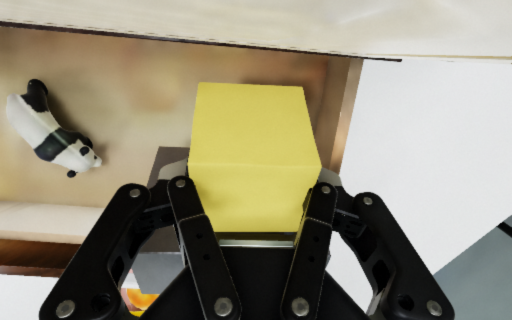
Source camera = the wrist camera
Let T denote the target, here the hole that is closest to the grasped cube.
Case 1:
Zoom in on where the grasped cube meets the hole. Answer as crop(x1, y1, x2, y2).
crop(130, 100, 350, 320)
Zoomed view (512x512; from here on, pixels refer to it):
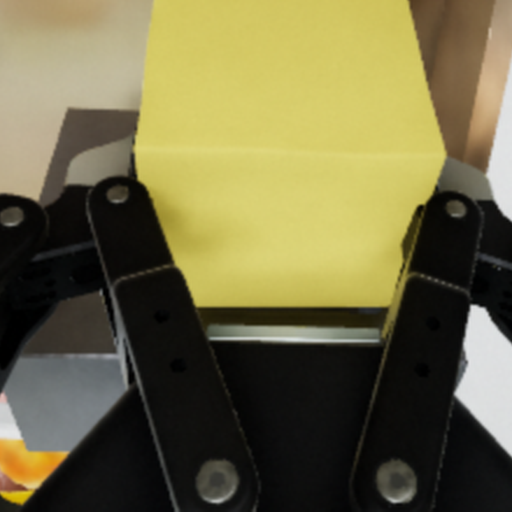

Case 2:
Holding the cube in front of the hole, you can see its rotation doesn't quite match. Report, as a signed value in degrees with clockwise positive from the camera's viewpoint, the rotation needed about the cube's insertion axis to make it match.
+2 degrees

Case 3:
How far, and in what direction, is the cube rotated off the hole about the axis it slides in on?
2 degrees counterclockwise

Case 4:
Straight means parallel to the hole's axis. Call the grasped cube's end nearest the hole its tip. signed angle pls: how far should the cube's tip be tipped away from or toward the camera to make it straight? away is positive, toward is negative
-5°

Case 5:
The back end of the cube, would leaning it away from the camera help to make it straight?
Yes

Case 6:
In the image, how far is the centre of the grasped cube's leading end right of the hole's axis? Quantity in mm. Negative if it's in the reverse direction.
+2.6

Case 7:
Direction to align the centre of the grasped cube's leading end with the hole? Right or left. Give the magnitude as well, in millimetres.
2.6 mm left

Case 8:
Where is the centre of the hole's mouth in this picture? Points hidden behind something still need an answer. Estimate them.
x=260, y=215

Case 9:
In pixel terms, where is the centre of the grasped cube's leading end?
x=270, y=210

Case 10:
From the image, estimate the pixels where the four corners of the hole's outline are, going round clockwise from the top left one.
x=162, y=135, x=359, y=143, x=382, y=313, x=134, y=308

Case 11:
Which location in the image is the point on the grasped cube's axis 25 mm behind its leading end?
x=276, y=151

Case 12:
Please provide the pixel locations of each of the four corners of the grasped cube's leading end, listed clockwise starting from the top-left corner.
x=170, y=126, x=364, y=131, x=389, y=309, x=152, y=309

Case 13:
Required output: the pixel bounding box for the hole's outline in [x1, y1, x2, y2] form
[134, 135, 382, 313]

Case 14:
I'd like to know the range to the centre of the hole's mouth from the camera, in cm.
20.6 cm

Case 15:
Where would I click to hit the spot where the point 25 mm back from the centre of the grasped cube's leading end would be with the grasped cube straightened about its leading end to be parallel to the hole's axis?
x=275, y=145

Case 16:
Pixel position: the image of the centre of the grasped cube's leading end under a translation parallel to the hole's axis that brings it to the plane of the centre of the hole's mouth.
x=269, y=217
